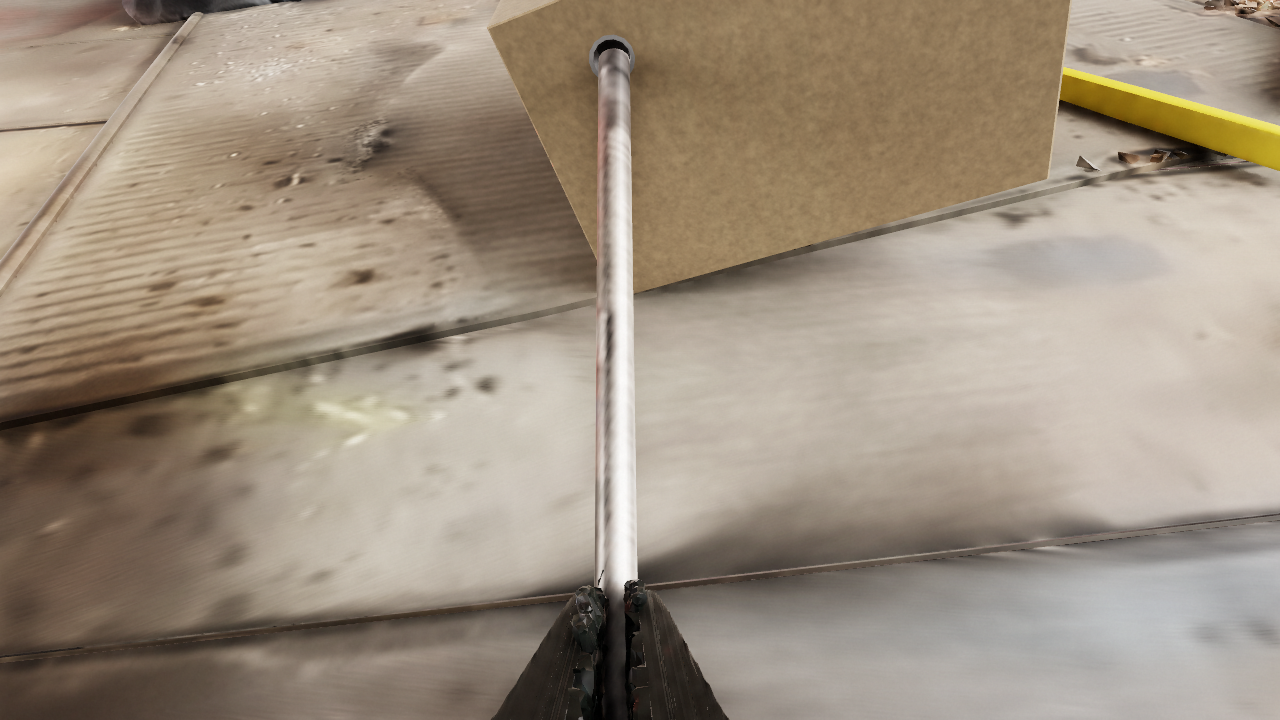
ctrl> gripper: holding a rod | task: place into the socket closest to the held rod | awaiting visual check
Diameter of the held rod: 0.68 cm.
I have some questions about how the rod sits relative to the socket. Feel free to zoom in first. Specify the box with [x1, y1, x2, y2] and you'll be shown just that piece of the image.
[490, 0, 690, 200]
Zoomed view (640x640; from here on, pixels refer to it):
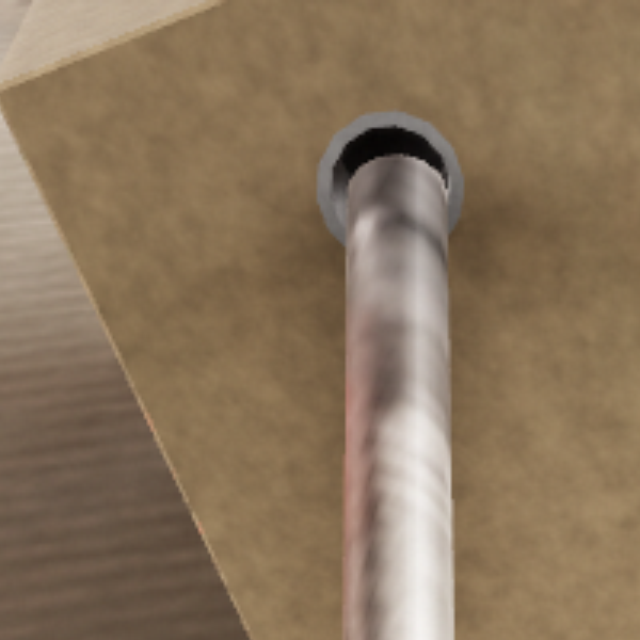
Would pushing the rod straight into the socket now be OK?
Not yet. Swing the rod's tail end 2° left and 25° closer to the camera, pivoting on its leading end. Then guide it straight in.
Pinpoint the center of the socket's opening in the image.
(390, 190)
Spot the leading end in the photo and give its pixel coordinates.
(397, 195)
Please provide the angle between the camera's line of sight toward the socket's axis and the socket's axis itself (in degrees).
19°
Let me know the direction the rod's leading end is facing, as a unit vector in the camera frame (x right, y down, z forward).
[-0.02, -0.93, 0.35]
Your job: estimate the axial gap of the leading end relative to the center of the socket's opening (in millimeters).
2 mm
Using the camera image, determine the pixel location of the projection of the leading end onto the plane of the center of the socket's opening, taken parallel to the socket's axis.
(397, 183)
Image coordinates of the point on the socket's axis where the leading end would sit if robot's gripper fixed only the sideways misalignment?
(389, 202)
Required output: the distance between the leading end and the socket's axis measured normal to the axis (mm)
1 mm
